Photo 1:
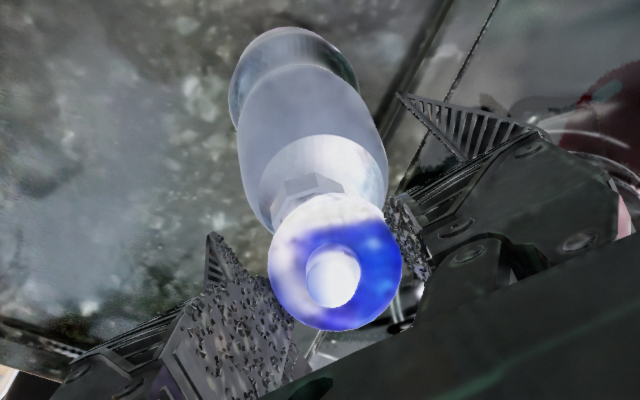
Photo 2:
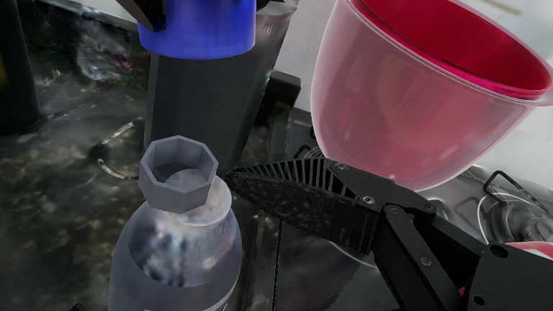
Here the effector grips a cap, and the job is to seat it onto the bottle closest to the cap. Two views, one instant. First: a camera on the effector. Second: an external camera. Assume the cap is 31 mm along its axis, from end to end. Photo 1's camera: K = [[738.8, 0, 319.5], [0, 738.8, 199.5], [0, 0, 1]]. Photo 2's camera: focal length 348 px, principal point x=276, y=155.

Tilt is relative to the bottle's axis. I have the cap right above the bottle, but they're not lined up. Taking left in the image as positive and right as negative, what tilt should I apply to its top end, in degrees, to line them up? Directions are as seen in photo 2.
-14°

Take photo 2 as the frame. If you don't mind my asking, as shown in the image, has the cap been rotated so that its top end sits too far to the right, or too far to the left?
Its top end sits 14° too far to the left.

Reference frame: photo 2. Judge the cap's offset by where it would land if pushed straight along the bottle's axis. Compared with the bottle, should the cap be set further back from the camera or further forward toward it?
Further forward

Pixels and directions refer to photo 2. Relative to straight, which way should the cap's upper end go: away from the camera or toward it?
Its upper end should go toward the camera.

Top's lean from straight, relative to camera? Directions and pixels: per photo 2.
13° away from the camera.

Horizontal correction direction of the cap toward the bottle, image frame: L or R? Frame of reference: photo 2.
R
